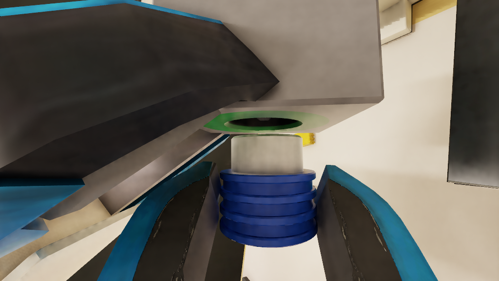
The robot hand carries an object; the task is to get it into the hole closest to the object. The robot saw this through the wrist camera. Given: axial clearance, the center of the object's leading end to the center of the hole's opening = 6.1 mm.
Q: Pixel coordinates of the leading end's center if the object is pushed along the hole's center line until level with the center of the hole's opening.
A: (265, 124)

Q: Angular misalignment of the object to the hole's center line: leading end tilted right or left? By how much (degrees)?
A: Right, 0.4°

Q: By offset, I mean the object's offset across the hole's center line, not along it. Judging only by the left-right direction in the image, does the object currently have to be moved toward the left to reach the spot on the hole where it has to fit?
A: Yes

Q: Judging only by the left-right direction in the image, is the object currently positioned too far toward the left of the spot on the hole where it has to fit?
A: No

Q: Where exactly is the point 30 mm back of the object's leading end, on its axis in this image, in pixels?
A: (267, 204)

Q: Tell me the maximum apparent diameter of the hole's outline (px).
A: 74 px

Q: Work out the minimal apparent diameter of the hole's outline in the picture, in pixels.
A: 12 px

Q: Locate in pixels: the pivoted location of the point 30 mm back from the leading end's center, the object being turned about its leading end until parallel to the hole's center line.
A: (267, 204)

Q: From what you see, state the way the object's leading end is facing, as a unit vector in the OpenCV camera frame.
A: [-0.01, -1.00, 0.07]

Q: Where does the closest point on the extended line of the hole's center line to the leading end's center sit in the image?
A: (262, 137)

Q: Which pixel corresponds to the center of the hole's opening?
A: (262, 124)

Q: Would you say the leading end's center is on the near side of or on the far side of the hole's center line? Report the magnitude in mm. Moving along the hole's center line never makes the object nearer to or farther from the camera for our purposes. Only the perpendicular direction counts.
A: Hard to tell from this view: probably between 4 mm to the near side and 8 mm to the far side. A closer look or another angle would help.

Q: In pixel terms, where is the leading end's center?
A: (266, 137)
